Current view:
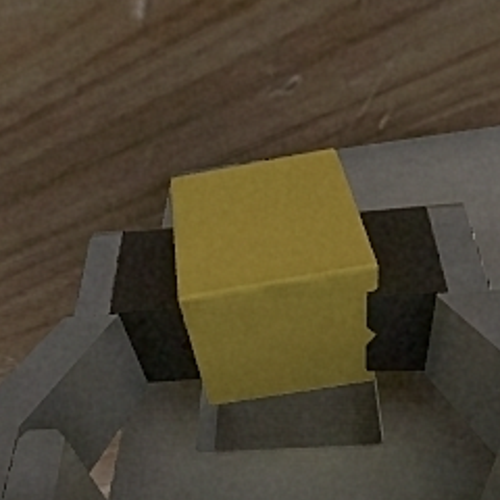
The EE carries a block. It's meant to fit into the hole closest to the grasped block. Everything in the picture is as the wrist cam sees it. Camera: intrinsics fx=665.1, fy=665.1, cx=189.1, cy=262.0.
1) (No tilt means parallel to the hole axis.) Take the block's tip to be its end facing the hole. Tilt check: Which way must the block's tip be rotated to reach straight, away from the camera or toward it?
The tip must be rotated 5° toward the camera.
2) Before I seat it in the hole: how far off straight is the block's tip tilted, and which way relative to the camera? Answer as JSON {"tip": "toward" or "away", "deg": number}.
{"tip": "away", "deg": 5}
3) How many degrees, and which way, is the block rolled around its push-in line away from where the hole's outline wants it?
8° counterclockwise.
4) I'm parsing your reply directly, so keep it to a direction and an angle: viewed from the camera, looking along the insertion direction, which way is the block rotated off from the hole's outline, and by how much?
counterclockwise 8°
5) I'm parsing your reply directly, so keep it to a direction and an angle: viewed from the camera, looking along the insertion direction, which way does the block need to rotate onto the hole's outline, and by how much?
clockwise 8°
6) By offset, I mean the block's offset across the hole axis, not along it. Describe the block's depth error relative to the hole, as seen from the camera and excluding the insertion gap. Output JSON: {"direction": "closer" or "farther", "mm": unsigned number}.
{"direction": "farther", "mm": 2}
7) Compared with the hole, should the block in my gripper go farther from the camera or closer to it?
It should go closer to the camera.
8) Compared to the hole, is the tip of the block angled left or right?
Left.
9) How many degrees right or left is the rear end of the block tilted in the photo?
3° right.
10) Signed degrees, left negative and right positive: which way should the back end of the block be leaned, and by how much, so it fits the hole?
-3°
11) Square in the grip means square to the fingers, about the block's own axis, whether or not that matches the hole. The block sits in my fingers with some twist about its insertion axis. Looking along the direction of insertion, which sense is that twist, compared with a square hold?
Counterclockwise
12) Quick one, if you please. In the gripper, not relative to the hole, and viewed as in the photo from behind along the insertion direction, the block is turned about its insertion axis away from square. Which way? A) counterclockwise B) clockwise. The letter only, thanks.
A
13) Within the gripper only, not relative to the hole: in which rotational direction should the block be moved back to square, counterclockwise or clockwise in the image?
Clockwise
